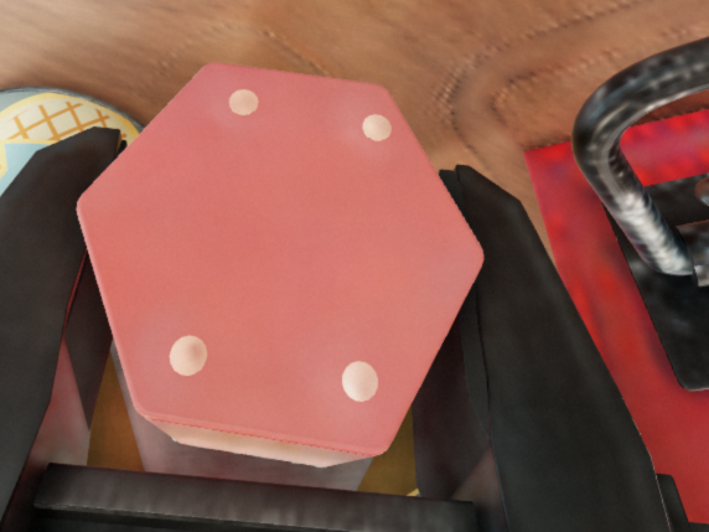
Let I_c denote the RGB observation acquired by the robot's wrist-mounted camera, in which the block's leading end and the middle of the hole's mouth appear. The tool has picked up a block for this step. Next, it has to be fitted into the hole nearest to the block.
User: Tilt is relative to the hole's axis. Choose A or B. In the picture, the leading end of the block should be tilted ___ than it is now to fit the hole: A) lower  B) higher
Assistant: A
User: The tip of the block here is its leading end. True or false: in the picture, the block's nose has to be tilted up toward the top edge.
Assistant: False
